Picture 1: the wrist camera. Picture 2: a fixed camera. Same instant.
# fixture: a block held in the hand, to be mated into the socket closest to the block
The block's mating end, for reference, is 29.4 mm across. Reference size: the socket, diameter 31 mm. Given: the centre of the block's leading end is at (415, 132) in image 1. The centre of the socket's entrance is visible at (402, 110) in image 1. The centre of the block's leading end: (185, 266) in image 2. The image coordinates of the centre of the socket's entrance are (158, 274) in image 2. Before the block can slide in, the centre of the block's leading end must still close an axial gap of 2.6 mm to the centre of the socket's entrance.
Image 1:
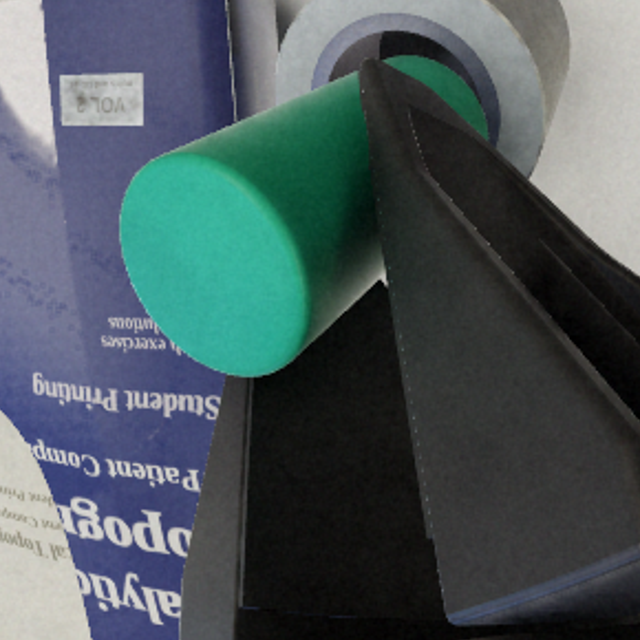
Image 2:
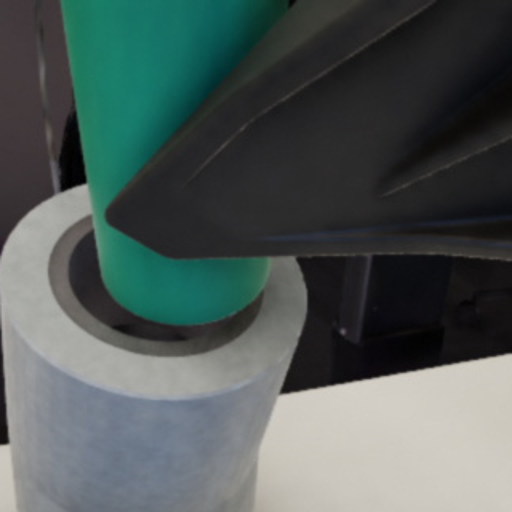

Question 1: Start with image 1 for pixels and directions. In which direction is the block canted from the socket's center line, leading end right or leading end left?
right
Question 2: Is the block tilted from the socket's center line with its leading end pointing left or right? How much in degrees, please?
right, 7.2 degrees
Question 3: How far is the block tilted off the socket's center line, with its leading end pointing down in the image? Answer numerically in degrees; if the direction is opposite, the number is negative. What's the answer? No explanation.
+6.5
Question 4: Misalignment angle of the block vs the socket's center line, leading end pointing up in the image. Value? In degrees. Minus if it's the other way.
-6.5
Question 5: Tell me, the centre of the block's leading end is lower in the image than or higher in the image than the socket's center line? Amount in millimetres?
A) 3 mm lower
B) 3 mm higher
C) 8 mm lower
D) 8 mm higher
A
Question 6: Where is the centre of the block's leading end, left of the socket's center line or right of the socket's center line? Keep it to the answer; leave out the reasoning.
right
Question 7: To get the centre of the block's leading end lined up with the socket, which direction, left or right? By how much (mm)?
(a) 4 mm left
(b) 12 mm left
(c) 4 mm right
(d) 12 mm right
a
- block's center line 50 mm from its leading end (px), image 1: (253, 235)
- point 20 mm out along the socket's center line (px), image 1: (363, 155)
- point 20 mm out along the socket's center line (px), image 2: (171, 183)
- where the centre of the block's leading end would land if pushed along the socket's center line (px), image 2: (183, 277)
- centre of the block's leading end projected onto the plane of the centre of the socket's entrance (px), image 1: (419, 126)
